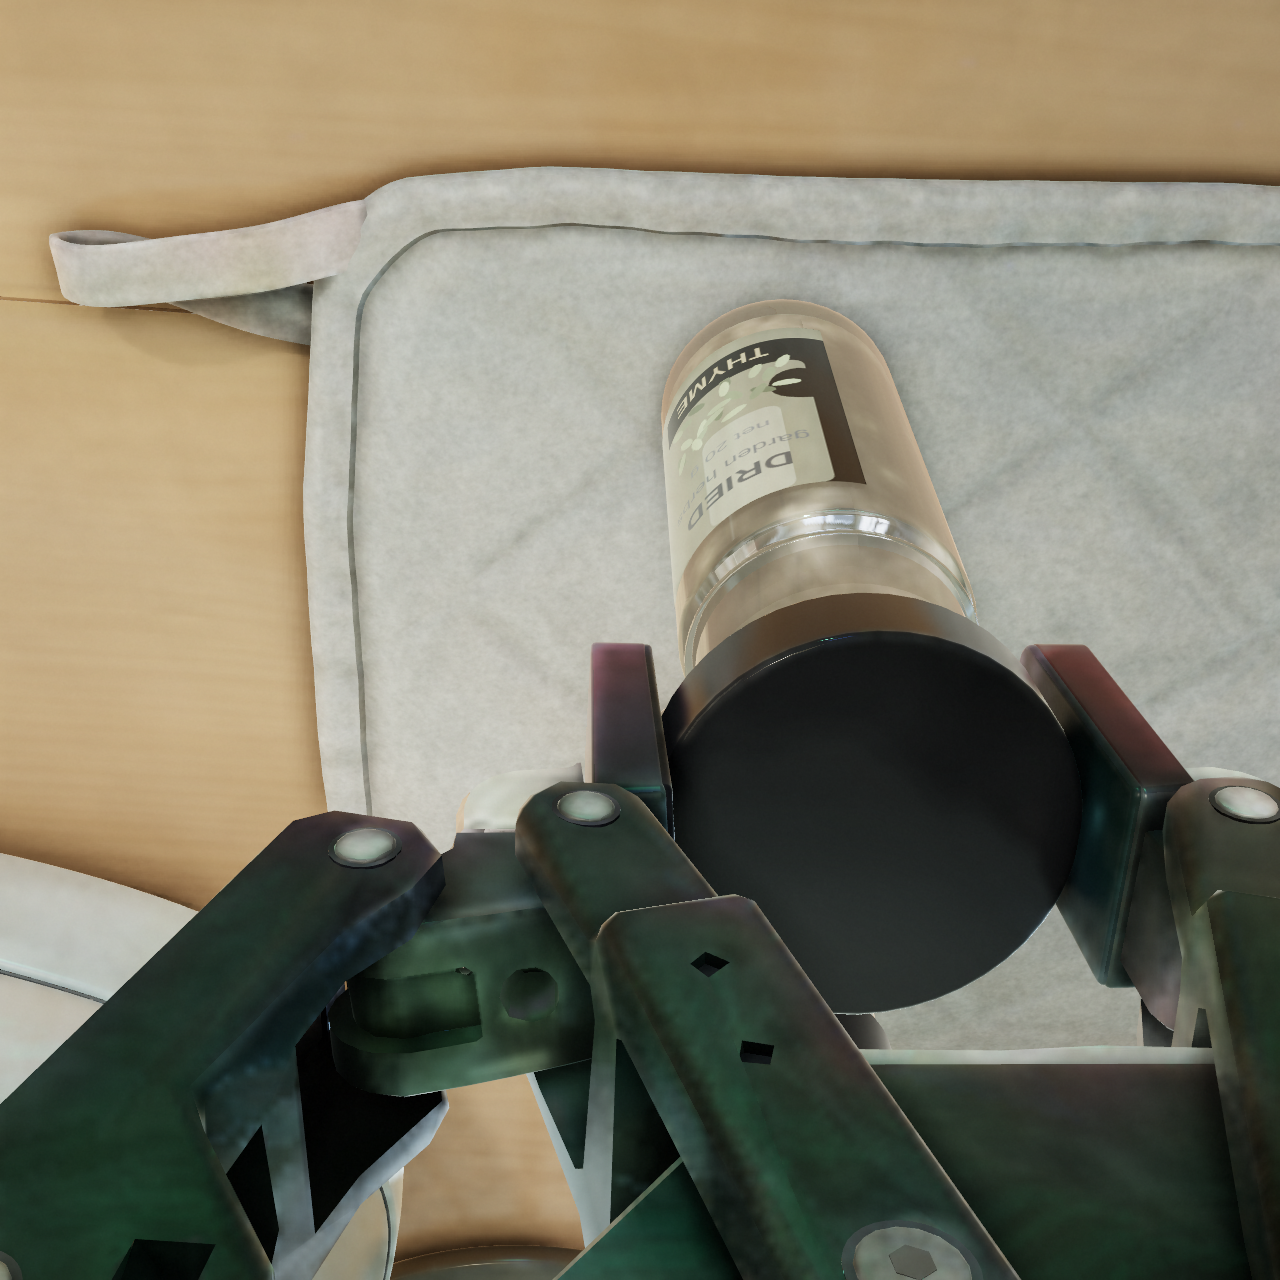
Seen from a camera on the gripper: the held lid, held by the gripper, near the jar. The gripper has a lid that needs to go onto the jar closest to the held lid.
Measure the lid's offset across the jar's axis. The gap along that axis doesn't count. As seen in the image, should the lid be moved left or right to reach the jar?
Right
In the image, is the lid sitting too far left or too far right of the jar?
Left
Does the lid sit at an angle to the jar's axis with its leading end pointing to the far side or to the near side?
Far side
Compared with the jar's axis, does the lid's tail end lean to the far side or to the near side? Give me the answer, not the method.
Near side
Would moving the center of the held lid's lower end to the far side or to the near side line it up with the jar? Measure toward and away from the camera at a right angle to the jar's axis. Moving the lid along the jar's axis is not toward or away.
Far side
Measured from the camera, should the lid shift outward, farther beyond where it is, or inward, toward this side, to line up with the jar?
Outward
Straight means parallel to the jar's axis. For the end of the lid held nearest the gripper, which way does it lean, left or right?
right
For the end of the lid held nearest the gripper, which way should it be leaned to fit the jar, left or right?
left
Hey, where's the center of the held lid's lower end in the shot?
(850, 784)
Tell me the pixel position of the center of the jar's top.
(841, 704)
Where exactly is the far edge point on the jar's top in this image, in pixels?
(864, 811)
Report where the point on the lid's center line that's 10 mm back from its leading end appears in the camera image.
(866, 831)
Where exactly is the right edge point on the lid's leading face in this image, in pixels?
(1053, 737)
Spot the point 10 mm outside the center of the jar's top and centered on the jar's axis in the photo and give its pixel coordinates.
(852, 754)
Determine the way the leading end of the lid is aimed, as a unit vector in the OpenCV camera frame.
[-0.03, -0.37, 0.93]
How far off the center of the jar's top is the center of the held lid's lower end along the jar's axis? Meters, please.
0.028 m
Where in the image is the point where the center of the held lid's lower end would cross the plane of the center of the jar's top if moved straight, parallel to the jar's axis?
(818, 634)
